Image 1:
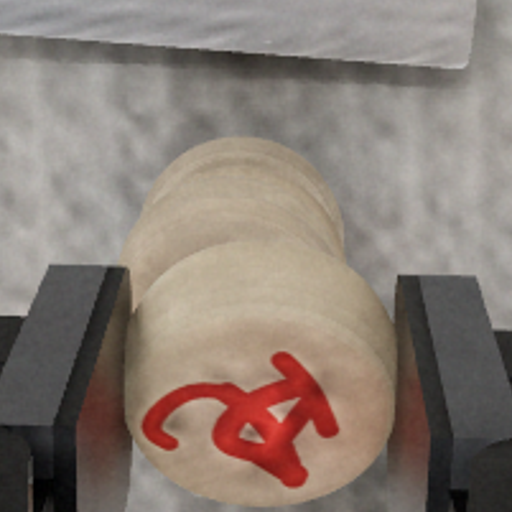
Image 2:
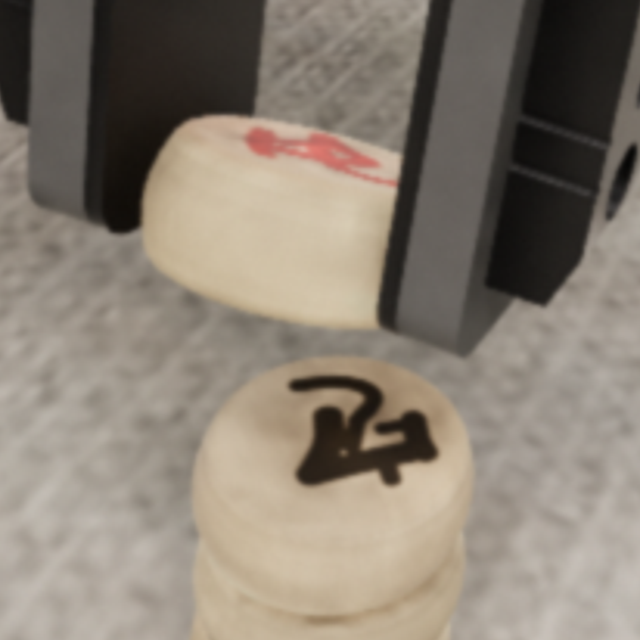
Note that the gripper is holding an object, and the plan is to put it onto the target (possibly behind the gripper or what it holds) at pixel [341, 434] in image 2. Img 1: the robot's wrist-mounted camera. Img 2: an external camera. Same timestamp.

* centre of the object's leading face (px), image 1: (262, 335)
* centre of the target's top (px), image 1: (226, 328)
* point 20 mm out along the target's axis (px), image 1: (214, 387)
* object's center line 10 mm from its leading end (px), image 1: (259, 409)
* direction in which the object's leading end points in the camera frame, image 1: [0.01, -0.65, 0.76]
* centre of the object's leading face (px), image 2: (286, 282)
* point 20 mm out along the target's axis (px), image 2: (362, 261)
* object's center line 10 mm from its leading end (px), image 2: (319, 168)
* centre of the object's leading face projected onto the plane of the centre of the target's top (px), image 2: (271, 452)
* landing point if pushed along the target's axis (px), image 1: (268, 283)

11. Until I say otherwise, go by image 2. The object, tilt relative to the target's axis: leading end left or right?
left

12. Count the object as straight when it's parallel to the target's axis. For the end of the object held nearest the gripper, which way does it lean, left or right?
right

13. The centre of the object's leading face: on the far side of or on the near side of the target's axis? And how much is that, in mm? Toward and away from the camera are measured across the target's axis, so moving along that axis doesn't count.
2.5 mm to the near side

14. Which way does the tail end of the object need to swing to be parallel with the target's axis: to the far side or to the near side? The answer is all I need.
near side

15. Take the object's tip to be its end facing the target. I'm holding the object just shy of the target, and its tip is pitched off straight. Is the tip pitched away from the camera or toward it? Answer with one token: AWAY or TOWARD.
TOWARD

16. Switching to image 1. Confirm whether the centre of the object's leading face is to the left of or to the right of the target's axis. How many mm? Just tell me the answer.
3.6 mm right

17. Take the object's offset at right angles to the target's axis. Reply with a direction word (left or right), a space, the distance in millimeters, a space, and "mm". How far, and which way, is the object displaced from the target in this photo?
right 3.6 mm
